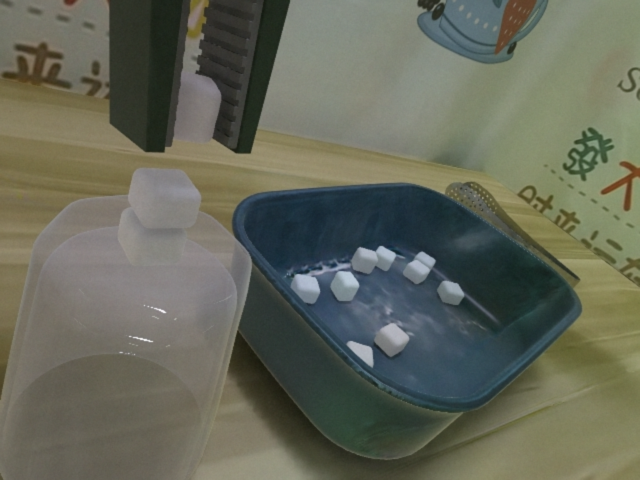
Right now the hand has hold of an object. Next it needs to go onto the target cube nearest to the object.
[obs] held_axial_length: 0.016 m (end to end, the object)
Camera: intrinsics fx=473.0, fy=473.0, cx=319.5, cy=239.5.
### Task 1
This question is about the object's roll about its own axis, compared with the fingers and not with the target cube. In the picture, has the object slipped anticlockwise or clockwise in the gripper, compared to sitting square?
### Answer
clockwise
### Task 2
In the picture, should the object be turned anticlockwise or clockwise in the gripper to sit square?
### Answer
anticlockwise
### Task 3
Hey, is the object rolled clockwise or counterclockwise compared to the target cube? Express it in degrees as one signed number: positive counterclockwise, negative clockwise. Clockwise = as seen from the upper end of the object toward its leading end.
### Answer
-10
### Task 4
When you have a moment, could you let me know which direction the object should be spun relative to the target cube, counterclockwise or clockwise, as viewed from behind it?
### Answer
Counterclockwise
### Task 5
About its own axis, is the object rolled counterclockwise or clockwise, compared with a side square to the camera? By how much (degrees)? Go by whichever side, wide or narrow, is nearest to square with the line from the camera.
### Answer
15° counterclockwise
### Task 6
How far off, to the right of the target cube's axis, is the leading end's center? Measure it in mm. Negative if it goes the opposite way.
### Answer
-0.5
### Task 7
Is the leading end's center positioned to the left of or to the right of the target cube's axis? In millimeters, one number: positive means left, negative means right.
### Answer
0.5
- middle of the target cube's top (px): [169, 179]
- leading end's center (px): [178, 134]
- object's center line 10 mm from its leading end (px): [185, 100]
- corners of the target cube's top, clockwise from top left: [135, 164], [184, 167], [203, 193], [152, 192]
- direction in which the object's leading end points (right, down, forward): [-0.33, 0.81, 0.48]
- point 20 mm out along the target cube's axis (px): [185, 114]
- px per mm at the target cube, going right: 3.7
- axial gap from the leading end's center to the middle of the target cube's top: 13.2 mm
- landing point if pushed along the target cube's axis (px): [168, 175]
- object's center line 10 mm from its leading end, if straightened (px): [187, 100]
